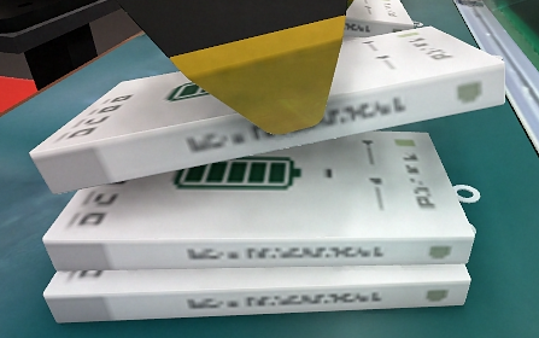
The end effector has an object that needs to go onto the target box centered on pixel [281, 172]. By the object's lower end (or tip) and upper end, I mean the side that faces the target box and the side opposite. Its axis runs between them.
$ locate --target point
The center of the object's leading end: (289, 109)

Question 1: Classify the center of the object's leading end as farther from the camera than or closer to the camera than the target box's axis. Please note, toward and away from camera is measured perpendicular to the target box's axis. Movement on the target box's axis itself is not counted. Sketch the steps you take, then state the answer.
Lower end at (289, 109), target box at (281, 172)
Gap along the axis ≈ 23.2 mm
Pushed straight on, it lands at (290, 164)
Its miss has a component of 7.6 px farther from the camera
Scale that way ≈ 1.33 px/mm
Offset = 7.6 / 1.33 = 5.7 mm
=> Farther
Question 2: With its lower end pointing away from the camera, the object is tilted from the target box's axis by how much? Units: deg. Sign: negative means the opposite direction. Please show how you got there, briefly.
Lower end at (289, 109)
10 mm back along its center line: (281, 81)
If it were straight, that would be at (288, 82)
The difference has a component of 1.3 px farther from the camera
At about 1.04 px/mm, that's 1.3 / 1.04 = 1.2 mm
Its upper end leans asin(1.2 / 10) = 7° that way, so its lower end points closer to the camera
=> -7
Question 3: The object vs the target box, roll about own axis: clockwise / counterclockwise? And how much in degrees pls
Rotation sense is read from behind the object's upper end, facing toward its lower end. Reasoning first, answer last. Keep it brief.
Across its lower end, its midline runs from (101, 145) to (462, 75)
Matched to the target box, that would run from (105, 141) to (466, 78)
So it's rolled about 4° counterclockwise
=> 4° counterclockwise
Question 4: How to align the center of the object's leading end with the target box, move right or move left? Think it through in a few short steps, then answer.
Lower end at (289, 109), target box at (281, 172)
Gap along the axis ≈ 23.2 mm
Pushed straight on, it lands at (290, 164)
Its miss has a component of 9.7 px right
Scale that way ≈ 2.64 px/mm
Offset = 9.7 / 2.64 = 3.7 mm
=> Left
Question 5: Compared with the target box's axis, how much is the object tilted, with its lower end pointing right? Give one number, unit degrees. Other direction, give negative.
+12
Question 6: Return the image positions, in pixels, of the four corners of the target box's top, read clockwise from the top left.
(126, 122), (428, 131), (477, 236), (38, 240)
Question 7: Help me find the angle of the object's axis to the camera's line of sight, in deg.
74
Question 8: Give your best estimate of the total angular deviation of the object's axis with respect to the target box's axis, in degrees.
14
